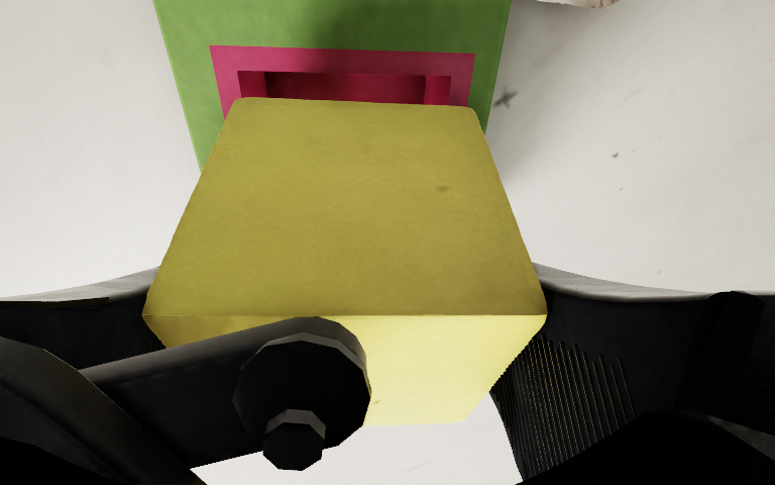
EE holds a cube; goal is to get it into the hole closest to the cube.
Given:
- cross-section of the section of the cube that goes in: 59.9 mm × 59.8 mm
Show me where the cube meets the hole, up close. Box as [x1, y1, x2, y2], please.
[190, 0, 630, 440]
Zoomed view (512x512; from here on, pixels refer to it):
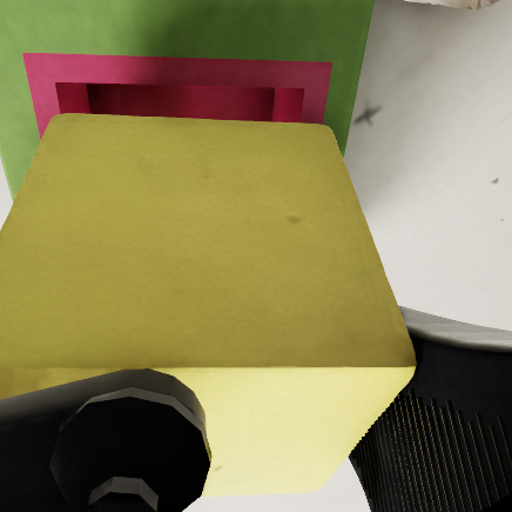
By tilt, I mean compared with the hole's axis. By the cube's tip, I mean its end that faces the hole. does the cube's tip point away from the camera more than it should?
no
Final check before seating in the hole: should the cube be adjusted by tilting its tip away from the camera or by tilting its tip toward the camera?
It should be adjusted by tilting its tip 13.5° away from the camera.
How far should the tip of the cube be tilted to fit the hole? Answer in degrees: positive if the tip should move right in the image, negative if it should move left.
-2.8°
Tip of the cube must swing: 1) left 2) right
1
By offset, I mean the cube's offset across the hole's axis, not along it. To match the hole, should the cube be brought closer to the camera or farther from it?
Closer
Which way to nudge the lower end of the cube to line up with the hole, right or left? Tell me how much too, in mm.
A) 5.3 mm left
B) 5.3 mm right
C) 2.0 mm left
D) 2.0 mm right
C
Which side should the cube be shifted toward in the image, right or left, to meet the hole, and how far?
Left, 2.0 mm
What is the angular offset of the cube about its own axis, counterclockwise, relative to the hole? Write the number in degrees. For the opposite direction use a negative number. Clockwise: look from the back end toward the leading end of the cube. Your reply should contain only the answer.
-0.6
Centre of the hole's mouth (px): (185, 200)
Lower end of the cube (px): (194, 223)
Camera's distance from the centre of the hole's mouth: 12.4 cm
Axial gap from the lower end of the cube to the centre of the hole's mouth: 10.0 mm
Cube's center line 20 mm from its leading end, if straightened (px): (196, 264)
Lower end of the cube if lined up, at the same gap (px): (186, 216)
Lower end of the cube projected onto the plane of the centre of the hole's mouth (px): (193, 206)
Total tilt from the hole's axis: 13.8 degrees
